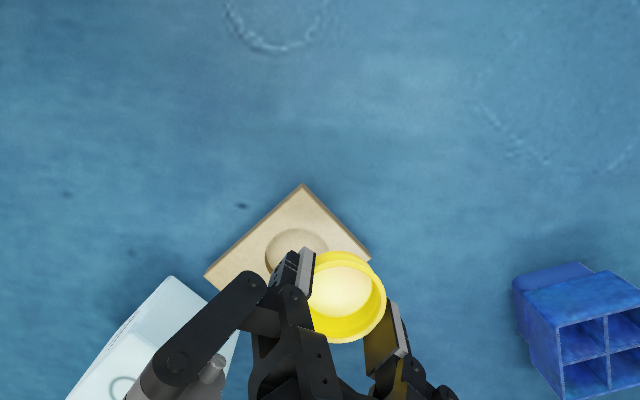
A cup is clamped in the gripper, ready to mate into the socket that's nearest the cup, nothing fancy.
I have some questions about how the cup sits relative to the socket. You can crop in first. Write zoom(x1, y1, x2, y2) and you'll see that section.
zoom(210, 140, 420, 350)
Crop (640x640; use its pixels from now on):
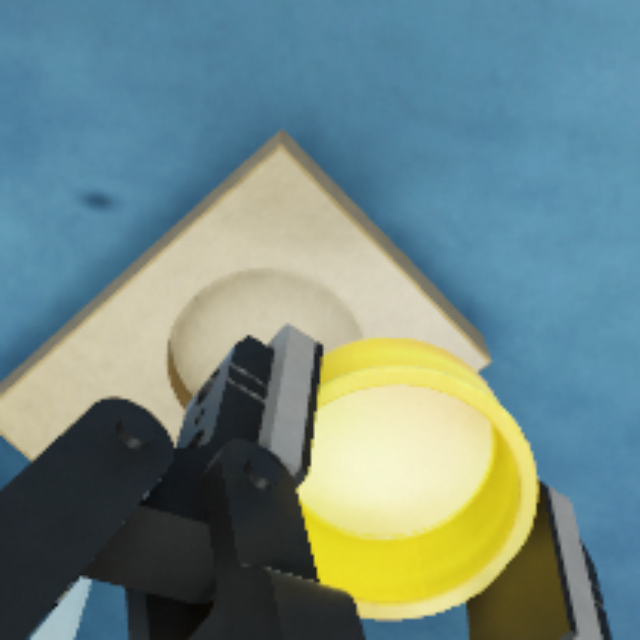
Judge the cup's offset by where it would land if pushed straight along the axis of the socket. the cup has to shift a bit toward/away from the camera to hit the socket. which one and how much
away, 14.8 mm
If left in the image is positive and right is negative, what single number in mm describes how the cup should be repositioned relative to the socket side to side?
+24.1 mm
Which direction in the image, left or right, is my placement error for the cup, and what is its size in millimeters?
Right, 24.1 mm
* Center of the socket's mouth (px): (266, 361)
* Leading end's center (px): (386, 440)
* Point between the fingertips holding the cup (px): (395, 463)
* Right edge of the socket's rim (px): (366, 360)
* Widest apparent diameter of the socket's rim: 200 px
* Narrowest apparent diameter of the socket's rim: 181 px
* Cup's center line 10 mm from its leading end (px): (390, 470)
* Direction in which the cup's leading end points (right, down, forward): [-0.02, -0.30, 0.95]
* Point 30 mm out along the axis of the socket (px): (260, 425)
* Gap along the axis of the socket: 62.6 mm
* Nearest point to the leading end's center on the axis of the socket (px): (253, 514)
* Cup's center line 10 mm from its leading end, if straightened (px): (390, 470)
